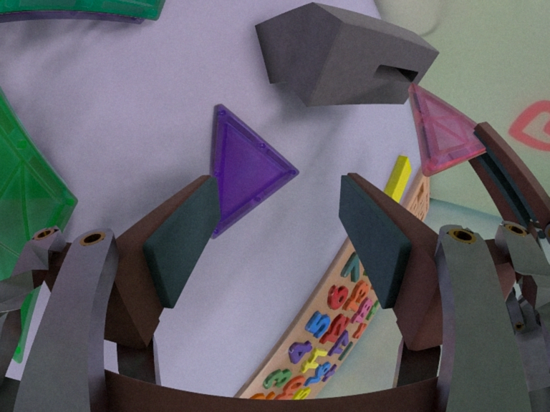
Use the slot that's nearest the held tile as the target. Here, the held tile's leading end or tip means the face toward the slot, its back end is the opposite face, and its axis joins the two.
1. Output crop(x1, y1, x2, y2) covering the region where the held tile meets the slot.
crop(330, 40, 520, 230)
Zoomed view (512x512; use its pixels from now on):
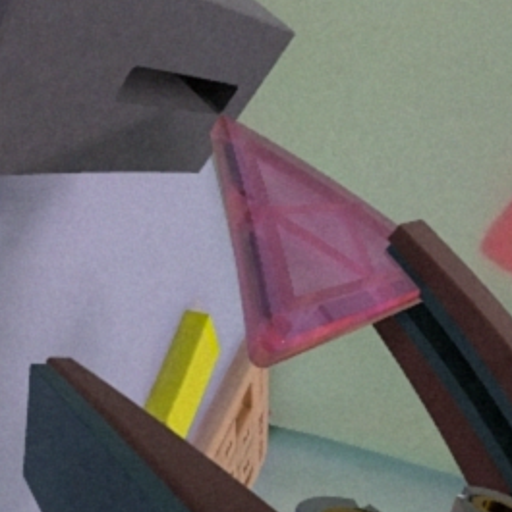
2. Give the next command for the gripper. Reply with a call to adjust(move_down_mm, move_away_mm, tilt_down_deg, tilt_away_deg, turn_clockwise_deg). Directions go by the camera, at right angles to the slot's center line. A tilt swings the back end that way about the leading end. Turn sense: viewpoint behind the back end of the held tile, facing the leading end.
adjust(0.3, -2.2, 3, 1, 1)
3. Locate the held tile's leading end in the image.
(216, 124)
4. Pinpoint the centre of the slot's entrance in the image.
(182, 92)
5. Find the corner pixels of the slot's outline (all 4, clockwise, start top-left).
(133, 65), (239, 86), (220, 115), (112, 102)
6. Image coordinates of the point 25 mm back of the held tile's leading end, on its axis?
(299, 203)
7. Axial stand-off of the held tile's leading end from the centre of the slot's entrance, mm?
9.9 mm
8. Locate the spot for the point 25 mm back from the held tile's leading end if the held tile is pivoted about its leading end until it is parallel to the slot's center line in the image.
(294, 208)
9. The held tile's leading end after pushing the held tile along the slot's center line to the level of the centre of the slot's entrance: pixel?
(186, 95)
